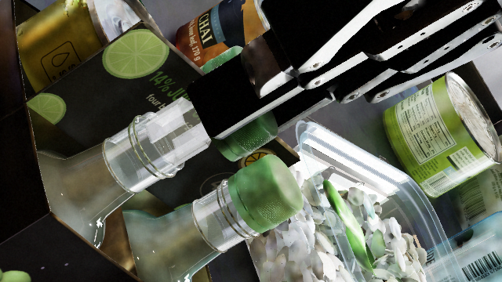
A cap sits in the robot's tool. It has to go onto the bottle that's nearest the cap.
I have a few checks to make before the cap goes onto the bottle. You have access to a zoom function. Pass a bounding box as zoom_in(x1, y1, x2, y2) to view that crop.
zoom_in(110, 40, 270, 200)
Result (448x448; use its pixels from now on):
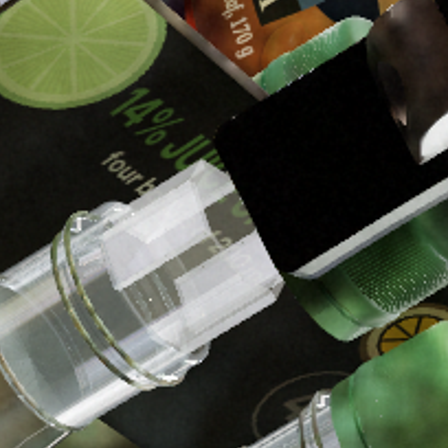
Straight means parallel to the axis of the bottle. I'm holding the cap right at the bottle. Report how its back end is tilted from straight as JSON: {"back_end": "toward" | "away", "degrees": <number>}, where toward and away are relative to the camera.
{"back_end": "away", "degrees": 4}
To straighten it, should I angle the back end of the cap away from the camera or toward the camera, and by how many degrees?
Toward the camera, 4 degrees
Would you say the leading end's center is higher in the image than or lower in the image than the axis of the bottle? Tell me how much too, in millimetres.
Lower, 7.1 mm
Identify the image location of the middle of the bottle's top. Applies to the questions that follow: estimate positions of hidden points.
(238, 229)
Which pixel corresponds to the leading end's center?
(300, 257)
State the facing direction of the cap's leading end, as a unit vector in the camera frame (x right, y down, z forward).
[-0.83, 0.50, 0.27]
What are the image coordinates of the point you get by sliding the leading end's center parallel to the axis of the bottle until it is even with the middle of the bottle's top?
(267, 277)
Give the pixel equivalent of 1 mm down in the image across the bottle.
7.8
